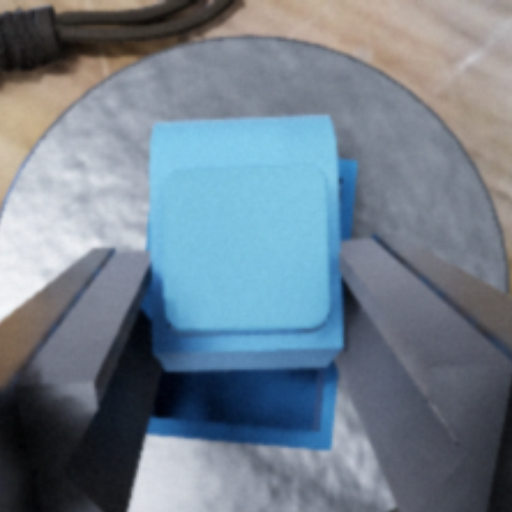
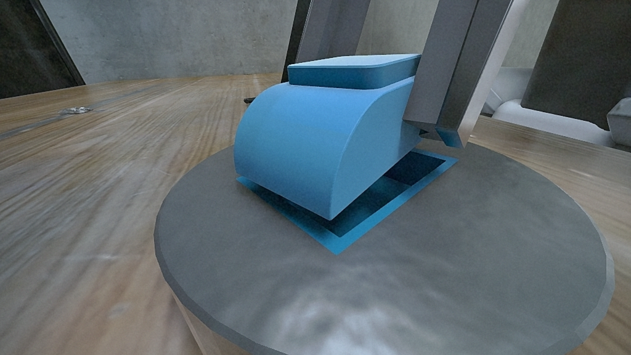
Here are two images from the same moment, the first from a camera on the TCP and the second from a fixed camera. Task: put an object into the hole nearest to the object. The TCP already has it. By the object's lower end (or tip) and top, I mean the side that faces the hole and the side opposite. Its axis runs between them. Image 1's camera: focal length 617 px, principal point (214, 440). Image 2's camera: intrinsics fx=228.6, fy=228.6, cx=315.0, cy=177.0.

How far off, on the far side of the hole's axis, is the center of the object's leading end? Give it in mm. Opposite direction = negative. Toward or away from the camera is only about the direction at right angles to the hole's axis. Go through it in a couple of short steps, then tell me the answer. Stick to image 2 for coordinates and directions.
Image 2: lower end at (338, 154), hole at (352, 168)
Image 1: lower end at (243, 250), hole at (242, 298)
Let g be the gap along the axis, d the offset away from image 2's camera, and s the offset to the right in image 2
s ≈ -4.6 mm
In image 2 it looks 3.9 mm out along the axis: 0.9 g + 0.44 d + 0.01 s = 3.9
In image 1 it looks 9.2 mm out along the axis: 0.22 g - 0.79 d - 0.58 s = 9.2
Solving: g = 7.4 mm, d = -6.2 mm
Final answer: -6.2
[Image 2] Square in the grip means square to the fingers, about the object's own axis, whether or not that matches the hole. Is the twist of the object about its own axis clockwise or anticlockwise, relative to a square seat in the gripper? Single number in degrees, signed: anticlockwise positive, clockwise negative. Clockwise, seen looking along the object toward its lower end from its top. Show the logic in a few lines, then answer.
Across its lower end, its midline runs from (299, 143) to (390, 169)
Square in the fingers, that would run from (298, 143) to (390, 168)
So it's rolled about 1° clockwise
Final answer: -1
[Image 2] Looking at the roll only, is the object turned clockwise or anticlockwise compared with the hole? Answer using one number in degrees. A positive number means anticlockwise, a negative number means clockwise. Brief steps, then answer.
Across its lower end, its midline runs from (299, 143) to (390, 169)
Matched to the hole, that would run from (303, 141) to (386, 171)
So it's rolled about 6° anticlockwise
Final answer: 6
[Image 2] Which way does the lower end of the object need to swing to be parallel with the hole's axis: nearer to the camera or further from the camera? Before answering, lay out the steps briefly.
If it were straight, the object would be seen about 68° from end-on
It's seen about 65° from end-on
Its top leans 68 - 65 = 3° nearer to the camera, so its lower end points further from the camera
Final answer: nearer
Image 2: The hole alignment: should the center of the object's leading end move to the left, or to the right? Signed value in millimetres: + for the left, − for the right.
-4.6
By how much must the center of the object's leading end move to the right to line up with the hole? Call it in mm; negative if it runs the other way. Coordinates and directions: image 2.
4.6
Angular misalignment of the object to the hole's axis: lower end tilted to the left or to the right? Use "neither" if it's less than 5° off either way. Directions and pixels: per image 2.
neither
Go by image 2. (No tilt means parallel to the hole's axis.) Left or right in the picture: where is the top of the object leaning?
Left
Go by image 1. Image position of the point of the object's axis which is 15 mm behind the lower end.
(244, 219)
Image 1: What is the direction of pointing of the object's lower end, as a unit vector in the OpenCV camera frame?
[0.04, 0.05, 1.00]
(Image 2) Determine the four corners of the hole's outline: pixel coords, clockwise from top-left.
(250, 177), (358, 137), (446, 160), (340, 238)
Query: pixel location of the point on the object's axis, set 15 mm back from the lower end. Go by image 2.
(336, 100)
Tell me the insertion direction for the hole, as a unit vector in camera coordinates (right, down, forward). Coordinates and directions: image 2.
[0.03, 0.88, 0.47]
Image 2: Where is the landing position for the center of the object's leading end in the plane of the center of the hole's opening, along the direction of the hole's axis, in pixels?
(337, 177)
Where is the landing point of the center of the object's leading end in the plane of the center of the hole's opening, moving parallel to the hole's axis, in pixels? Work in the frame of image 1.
(243, 261)
